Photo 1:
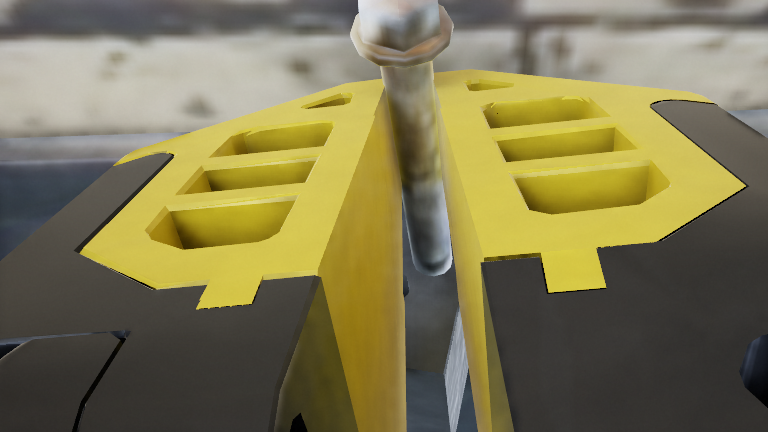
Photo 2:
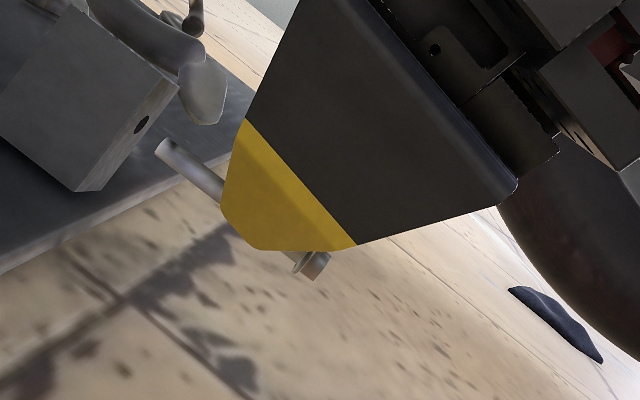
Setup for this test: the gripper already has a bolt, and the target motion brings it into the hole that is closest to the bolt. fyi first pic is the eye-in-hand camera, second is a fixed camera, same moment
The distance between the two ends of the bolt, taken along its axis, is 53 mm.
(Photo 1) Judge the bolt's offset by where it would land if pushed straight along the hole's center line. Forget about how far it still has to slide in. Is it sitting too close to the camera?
Yes
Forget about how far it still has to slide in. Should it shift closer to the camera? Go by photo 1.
No
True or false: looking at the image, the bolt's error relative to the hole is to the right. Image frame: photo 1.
True
